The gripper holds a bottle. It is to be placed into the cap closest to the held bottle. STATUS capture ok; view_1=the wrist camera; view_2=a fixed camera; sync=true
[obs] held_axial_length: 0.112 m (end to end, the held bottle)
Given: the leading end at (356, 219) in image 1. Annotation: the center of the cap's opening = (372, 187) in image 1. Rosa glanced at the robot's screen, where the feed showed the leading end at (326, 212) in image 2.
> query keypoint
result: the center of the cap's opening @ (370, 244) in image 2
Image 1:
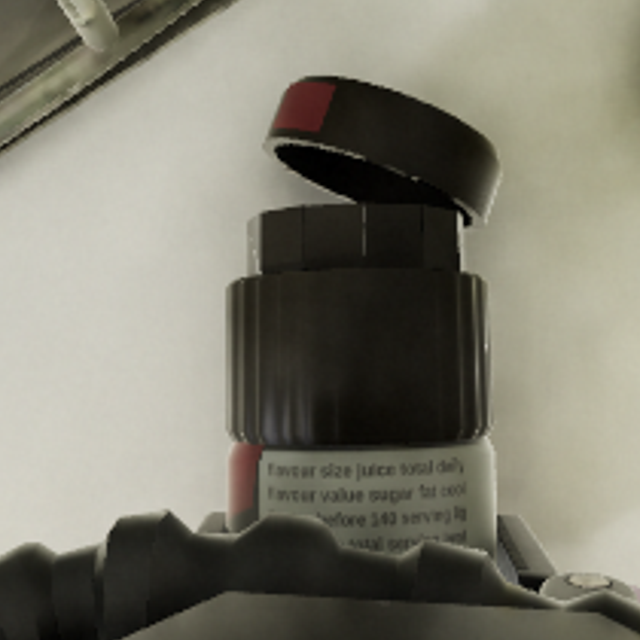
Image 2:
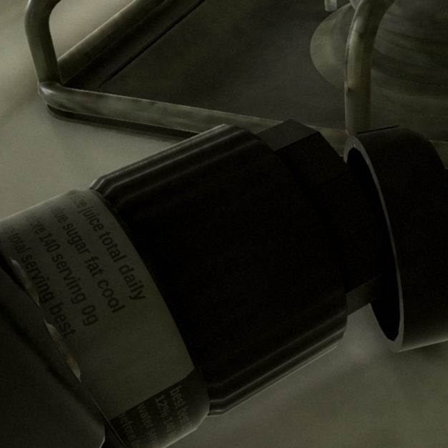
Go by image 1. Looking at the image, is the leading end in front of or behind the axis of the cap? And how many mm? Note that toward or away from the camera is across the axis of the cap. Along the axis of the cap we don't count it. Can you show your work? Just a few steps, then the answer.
Image 1: leading end at (356, 219), cap at (372, 187)
Image 2: leading end at (326, 212), cap at (370, 244)
Let g be the gap along the axis, d the offset away from image 1's camera, and s the offset to the right in image 1
s ≈ -0.7 mm
In image 1 it looks 5.9 mm out along the axis: 0.98 g + 0.2 d = 5.9
In image 2 it looks -7.2 mm across the axis (down is positive): 0.71 d + 0.7 s = -7.2
Solving: g = 7.9 mm, d = -9.5 mm
So: 9.5 mm in front

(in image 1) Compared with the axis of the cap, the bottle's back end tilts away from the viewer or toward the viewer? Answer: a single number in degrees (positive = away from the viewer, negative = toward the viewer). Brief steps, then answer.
If it were straight, the bottle would be seen about 80° from end-on
It's seen about 81° from end-on
Its back end leans 81 - 80 = 1° away from the viewer, so its leading end points toward the viewer
So: 1

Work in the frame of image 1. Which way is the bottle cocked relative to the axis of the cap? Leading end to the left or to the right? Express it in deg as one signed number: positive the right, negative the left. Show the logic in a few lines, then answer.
Leading end at (356, 219)
50 mm back along its center line: (362, 532)
If it were straight, that would be at (245, 513)
The difference has a component of 116.0 px to the right
At about 6.34 px/mm, that's 116.0 / 6.34 = 18.3 mm
Its back end leans asin(18.3 / 50) = 21° that way, so its leading end points to the left
So: -21

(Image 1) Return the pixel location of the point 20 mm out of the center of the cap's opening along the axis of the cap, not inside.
(332, 294)

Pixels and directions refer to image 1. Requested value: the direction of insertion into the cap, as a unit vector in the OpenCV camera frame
[0.35, -0.92, 0.17]

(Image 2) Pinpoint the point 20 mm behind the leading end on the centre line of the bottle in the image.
(228, 262)

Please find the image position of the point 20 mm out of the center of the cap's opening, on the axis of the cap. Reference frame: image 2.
(266, 266)

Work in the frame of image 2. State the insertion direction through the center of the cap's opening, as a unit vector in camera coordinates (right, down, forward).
[0.97, -0.20, 0.17]

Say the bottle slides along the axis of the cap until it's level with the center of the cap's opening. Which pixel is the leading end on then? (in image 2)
(368, 204)

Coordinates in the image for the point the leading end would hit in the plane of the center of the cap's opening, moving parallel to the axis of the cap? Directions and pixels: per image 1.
(372, 175)
